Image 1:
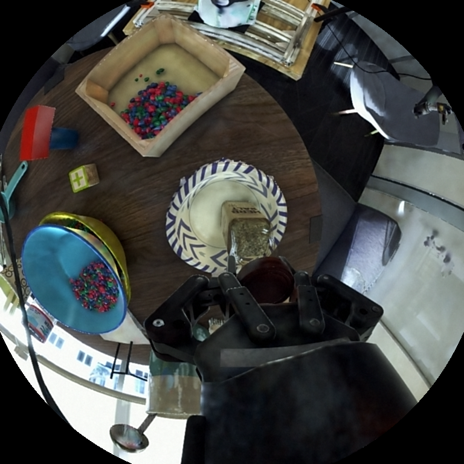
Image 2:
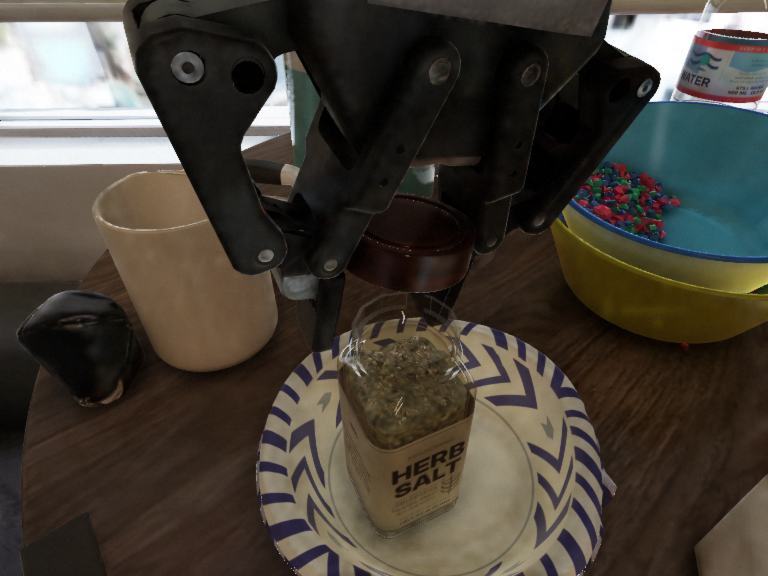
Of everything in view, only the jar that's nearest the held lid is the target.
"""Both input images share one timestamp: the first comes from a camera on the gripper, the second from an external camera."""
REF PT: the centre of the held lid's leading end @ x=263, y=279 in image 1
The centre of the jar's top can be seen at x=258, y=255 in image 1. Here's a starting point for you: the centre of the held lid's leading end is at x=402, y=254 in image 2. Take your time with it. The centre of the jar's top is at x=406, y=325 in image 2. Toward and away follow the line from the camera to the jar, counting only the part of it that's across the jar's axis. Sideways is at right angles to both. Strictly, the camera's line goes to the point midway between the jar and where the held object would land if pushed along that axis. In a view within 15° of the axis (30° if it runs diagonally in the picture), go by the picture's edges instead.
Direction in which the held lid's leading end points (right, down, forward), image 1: [-0.02, -0.42, 0.91]
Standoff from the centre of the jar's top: 2.43 cm
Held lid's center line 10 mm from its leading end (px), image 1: x=266, y=288
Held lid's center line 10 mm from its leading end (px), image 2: x=406, y=227
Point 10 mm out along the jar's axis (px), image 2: x=407, y=303
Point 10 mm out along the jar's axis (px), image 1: x=261, y=261
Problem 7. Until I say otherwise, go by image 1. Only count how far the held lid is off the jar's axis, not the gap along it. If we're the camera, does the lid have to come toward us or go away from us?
toward us
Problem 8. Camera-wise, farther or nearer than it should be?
Farther
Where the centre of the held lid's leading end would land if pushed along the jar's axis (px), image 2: x=400, y=311
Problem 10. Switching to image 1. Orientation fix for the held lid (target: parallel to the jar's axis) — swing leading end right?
No
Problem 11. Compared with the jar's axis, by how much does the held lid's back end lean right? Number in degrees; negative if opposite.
-7.9
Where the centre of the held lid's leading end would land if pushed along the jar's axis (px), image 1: x=255, y=262
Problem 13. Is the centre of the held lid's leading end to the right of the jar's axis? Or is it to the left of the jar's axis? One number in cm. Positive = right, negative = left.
-0.52
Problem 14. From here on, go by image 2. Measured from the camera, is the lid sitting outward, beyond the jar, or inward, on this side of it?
Outward
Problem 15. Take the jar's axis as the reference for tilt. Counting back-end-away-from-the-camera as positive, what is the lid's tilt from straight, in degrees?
5.0 degrees
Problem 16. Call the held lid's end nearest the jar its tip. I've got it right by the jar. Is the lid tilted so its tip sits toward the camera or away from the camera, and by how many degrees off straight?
Tip toward the camera, 5.0°
